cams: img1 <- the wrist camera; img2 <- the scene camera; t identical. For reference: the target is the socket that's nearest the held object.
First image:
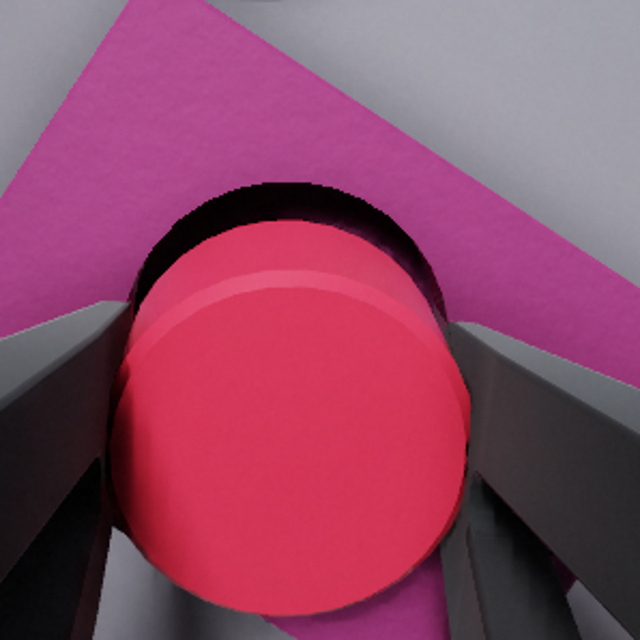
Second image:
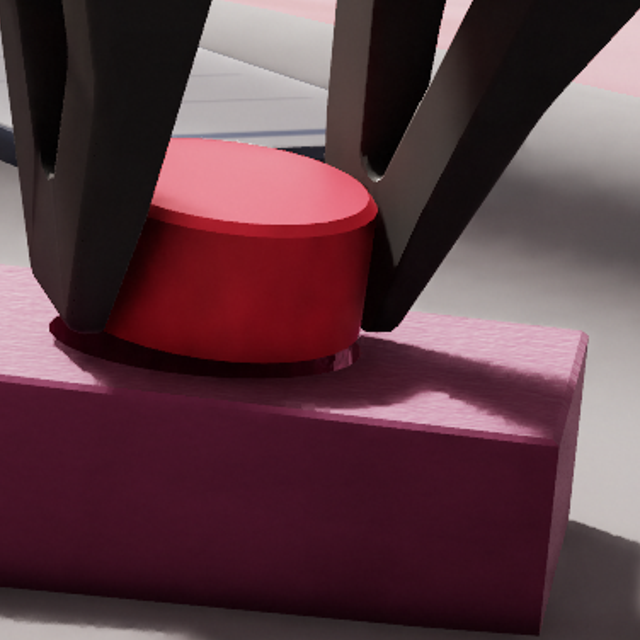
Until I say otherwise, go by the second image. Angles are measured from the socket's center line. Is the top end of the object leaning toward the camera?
Yes
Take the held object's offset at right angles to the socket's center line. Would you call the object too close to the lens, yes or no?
Yes
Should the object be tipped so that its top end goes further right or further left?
left
